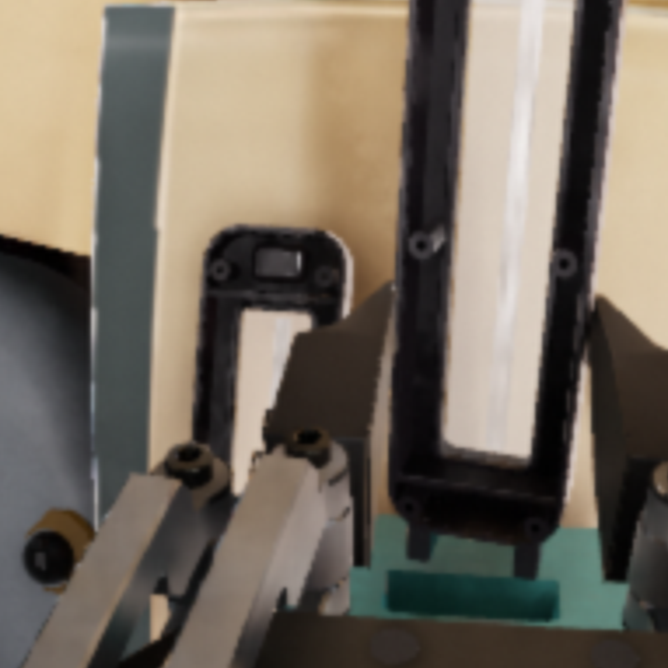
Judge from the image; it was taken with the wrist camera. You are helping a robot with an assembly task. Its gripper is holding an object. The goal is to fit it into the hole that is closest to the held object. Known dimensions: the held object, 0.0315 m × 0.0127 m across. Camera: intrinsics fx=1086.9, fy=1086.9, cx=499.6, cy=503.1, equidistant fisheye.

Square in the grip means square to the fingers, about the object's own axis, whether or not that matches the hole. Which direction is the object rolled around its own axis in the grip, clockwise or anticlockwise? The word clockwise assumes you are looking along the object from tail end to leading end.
Clockwise
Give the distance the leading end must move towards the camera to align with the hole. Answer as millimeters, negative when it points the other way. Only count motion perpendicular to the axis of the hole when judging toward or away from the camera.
5.2
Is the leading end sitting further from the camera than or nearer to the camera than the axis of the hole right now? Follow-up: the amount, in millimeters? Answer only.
Further, 5.2 mm
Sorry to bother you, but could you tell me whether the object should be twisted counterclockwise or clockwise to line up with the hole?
Counterclockwise
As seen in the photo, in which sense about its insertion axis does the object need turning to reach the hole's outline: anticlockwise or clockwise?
anticlockwise
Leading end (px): (474, 559)
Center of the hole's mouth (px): (471, 595)
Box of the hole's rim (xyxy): [380, 569, 561, 623]
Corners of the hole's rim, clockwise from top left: (386, 569), (557, 580), (561, 623), (380, 611)
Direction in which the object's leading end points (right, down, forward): [-0.08, 0.86, 0.50]
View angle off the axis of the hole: 55°
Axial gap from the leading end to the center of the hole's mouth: 4.5 mm
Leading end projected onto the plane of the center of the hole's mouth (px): (473, 579)
